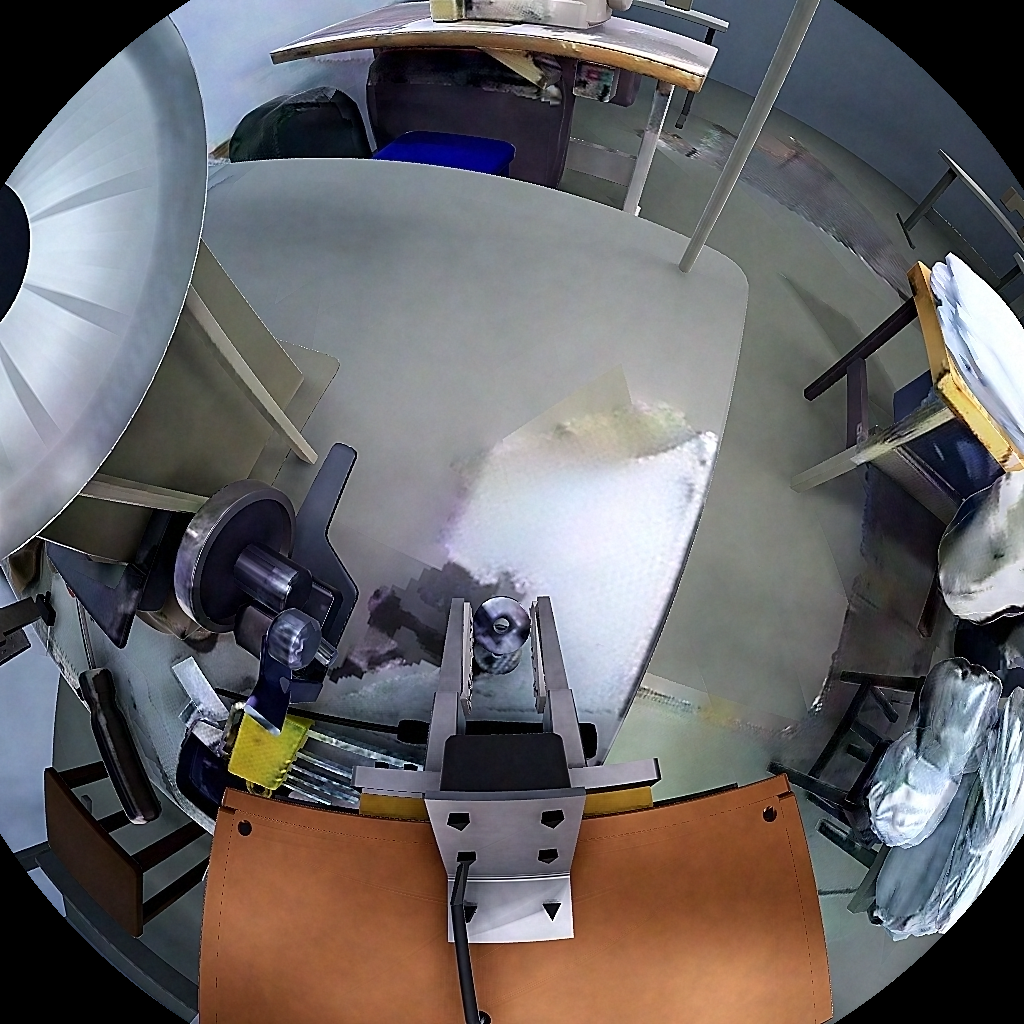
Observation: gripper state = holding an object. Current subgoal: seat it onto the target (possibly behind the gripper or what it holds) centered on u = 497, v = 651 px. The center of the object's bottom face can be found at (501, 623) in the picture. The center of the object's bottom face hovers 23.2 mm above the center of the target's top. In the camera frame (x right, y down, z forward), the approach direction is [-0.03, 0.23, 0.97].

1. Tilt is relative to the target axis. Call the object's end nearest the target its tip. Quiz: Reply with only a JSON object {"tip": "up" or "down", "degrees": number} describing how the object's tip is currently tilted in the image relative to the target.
{"tip": "up", "degrees": 5}
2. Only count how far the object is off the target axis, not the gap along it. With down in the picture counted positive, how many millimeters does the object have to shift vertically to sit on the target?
14.0 mm
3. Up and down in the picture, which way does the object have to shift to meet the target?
Down
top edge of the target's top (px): (497, 627)
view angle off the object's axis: 7°
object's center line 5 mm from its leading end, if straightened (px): (501, 623)
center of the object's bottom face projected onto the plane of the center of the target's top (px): (501, 621)
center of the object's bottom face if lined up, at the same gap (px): (497, 657)
